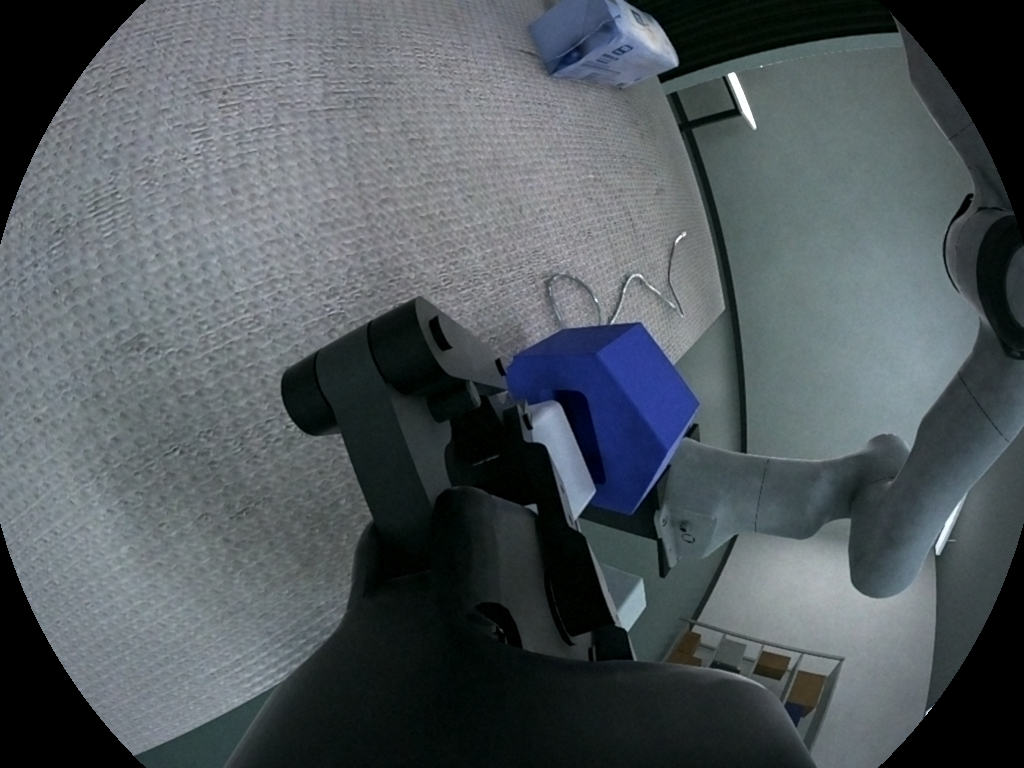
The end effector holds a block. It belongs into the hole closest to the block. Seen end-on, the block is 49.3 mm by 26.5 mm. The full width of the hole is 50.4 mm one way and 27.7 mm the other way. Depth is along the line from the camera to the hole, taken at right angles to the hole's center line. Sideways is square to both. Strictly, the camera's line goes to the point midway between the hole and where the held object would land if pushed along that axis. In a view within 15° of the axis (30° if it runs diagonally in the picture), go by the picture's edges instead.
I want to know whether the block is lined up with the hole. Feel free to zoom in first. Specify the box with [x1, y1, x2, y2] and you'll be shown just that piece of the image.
[460, 340, 650, 530]
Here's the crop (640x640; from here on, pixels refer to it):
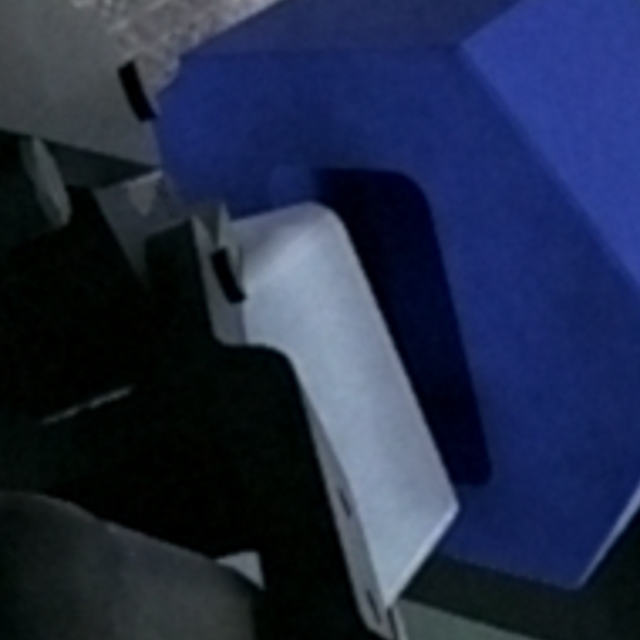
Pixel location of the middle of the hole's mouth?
(381, 331)
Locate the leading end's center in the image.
(321, 380)
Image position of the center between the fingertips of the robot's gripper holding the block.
(236, 460)
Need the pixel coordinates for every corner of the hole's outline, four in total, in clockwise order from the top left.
(260, 164), (420, 171), (497, 492), (349, 456)
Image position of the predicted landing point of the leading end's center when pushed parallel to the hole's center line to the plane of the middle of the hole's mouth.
(371, 337)
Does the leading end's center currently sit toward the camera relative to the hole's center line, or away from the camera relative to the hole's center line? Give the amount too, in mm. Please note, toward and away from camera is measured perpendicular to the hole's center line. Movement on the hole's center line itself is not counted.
away, 2.6 mm
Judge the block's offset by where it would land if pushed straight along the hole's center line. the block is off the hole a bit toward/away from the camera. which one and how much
away, 2.6 mm
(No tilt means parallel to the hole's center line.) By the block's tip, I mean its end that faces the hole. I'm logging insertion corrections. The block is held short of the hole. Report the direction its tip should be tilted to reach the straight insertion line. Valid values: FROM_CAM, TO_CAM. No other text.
TO_CAM
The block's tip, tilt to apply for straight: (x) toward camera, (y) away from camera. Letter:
x
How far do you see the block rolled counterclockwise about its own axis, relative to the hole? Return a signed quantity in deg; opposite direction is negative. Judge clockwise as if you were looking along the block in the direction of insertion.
11
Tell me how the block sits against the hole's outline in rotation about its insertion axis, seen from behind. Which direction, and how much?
Counterclockwise, 11 degrees
